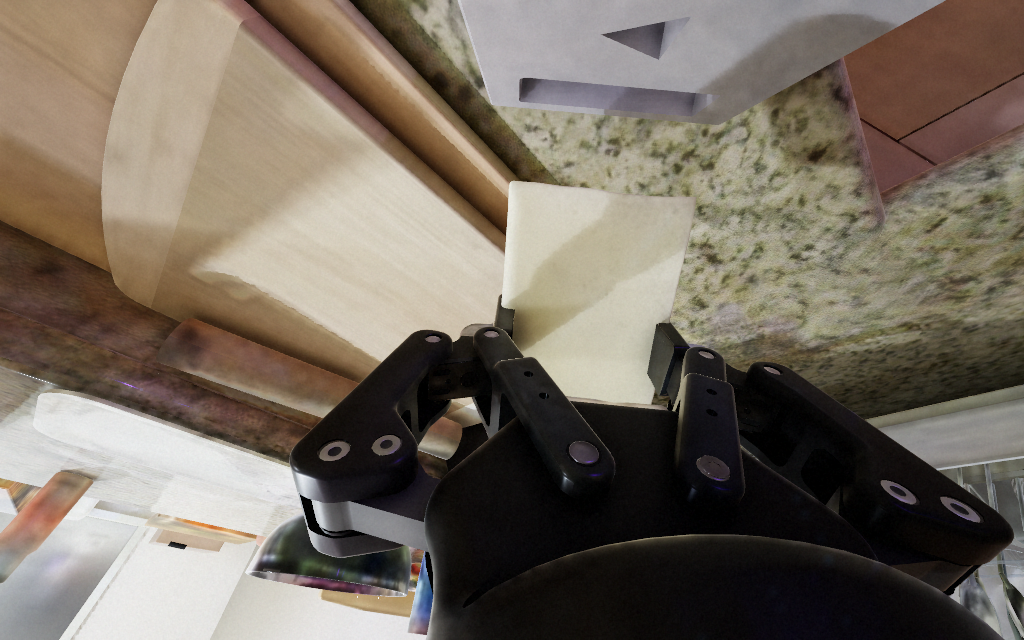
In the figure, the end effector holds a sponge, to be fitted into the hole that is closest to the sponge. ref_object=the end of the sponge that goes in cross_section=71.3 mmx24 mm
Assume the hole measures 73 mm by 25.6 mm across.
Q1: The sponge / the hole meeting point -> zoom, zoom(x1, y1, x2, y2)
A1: zoom(370, 0, 950, 580)
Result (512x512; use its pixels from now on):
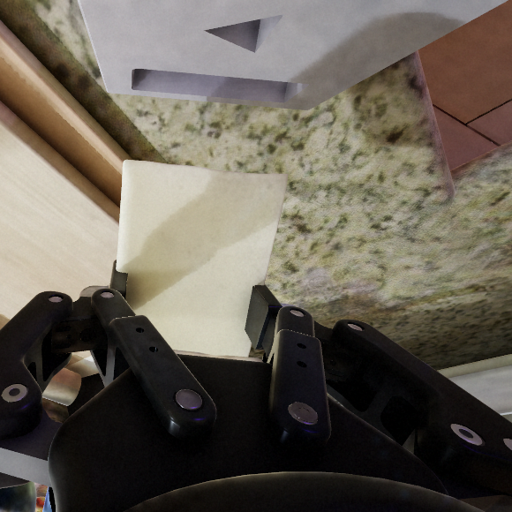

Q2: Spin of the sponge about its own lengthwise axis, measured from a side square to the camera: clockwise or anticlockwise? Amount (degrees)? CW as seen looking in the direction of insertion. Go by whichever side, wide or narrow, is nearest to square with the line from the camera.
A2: 10° clockwise

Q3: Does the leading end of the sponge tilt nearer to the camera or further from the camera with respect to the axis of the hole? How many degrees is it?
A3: 1° nearer

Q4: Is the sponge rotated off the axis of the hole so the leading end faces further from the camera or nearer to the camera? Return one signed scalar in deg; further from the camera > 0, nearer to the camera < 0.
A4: -1

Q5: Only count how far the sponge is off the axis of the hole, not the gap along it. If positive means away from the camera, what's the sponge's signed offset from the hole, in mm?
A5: -5.1 mm

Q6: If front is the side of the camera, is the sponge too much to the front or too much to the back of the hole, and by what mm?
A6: Too much to the front, 5.1 mm.
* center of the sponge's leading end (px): (201, 168)
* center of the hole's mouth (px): (213, 86)
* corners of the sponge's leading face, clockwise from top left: (123, 158), (290, 173), (268, 176), (125, 164)
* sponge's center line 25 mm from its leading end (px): (193, 224)
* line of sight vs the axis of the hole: 72°
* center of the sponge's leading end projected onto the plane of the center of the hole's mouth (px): (213, 82)
